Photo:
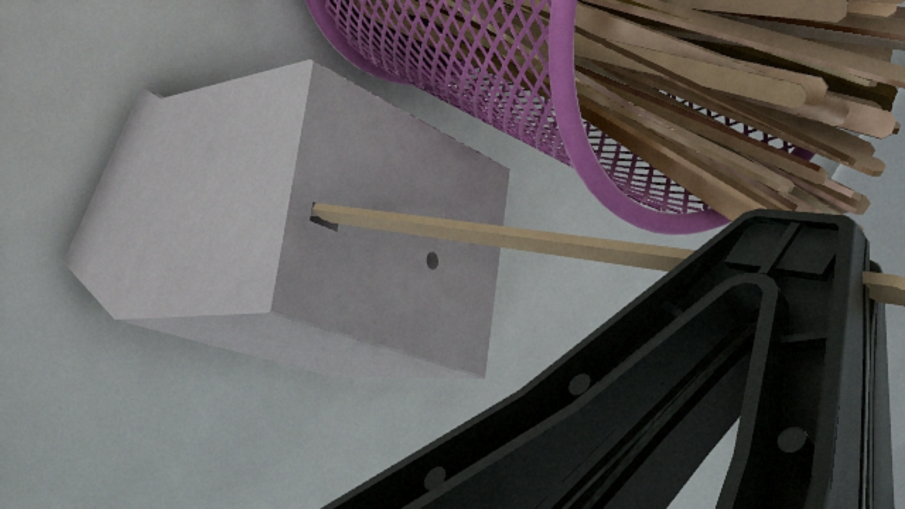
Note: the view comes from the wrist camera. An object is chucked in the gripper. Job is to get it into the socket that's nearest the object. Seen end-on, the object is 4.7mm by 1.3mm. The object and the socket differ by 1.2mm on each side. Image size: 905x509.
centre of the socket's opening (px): [325, 216]
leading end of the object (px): [318, 212]
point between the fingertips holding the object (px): [814, 254]
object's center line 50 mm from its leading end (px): [515, 238]
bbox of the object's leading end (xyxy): [307, 202, 329, 221]
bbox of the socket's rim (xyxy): [309, 201, 340, 231]
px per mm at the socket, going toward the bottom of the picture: 5.4
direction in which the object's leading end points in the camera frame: [-0.66, -0.11, 0.74]
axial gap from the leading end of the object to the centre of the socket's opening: 5.7 mm
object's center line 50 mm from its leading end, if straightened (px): [549, 182]
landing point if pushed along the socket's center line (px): [297, 214]

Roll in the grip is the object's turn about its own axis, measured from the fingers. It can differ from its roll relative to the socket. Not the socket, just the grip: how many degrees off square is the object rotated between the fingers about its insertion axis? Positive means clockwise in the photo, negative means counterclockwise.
-9°

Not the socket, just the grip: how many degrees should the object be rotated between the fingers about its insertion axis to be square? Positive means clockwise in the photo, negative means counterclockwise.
9°

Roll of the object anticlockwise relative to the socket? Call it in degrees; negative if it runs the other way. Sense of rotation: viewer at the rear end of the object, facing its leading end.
-13

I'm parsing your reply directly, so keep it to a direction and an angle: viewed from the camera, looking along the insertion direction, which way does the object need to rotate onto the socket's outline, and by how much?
counterclockwise 13°

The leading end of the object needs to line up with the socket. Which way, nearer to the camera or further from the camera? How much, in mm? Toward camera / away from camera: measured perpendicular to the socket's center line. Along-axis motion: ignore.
further, 6.9 mm

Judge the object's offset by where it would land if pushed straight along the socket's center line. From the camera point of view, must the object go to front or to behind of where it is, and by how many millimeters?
To behind, 6.9 mm

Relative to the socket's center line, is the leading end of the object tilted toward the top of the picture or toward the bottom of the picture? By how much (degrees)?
up, 9 degrees

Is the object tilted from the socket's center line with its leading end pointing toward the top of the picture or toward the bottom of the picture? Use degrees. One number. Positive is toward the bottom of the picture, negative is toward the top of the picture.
-9

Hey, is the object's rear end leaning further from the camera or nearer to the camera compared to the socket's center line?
nearer
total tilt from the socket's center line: 13 degrees
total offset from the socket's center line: 7.0 mm
